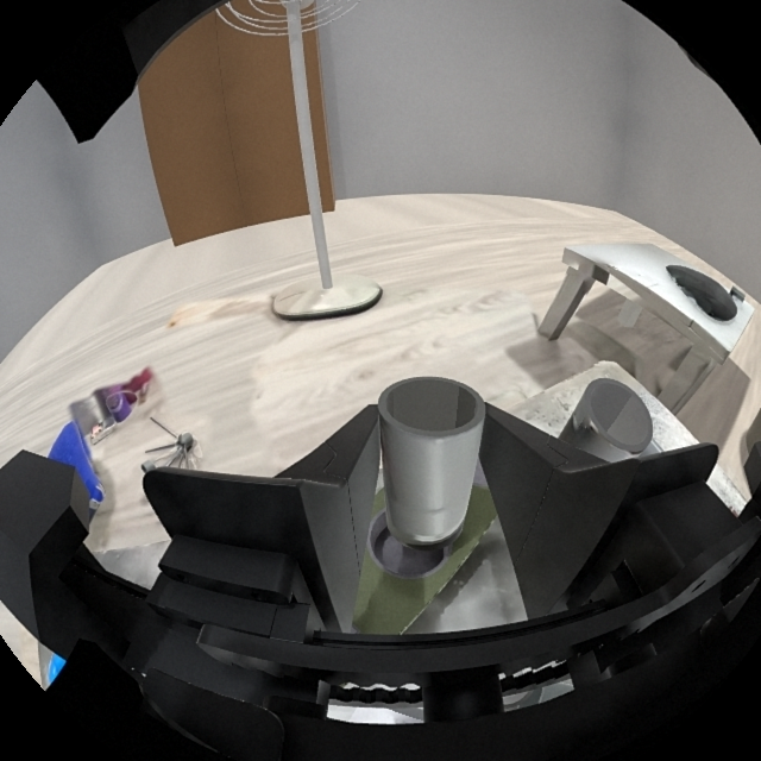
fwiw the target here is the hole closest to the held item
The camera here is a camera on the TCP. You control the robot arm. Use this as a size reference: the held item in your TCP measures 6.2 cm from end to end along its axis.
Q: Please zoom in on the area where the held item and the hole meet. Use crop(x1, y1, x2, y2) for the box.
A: crop(270, 360, 550, 640)
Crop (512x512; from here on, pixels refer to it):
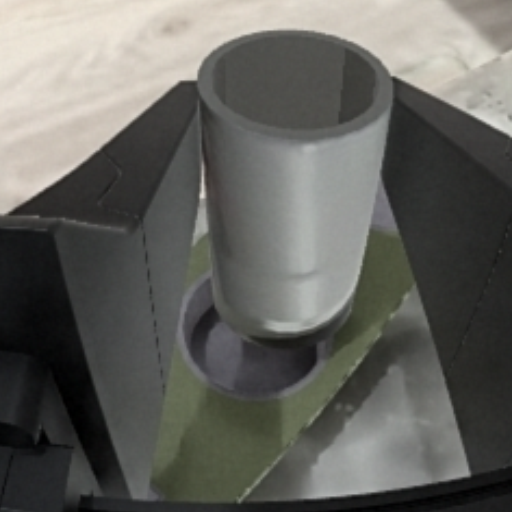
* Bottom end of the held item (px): (282, 291)
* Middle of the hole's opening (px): (254, 326)
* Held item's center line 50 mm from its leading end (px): (292, 133)
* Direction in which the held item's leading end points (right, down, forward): [0.06, 0.87, 0.49]
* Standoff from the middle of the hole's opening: 0.77 cm
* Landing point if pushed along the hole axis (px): (280, 302)
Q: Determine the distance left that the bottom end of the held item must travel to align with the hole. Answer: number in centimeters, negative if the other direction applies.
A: 0.58
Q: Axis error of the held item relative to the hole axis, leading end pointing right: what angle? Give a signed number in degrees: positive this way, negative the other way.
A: 1.8
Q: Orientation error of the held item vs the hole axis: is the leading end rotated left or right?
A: Right
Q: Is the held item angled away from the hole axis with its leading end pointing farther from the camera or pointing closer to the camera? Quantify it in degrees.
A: Closer, 13.1°
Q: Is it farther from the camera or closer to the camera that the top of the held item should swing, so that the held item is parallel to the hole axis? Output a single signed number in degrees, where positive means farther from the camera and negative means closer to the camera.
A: -13.1
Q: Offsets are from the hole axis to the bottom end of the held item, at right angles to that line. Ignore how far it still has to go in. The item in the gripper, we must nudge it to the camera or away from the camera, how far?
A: To the camera, 7.3 mm.
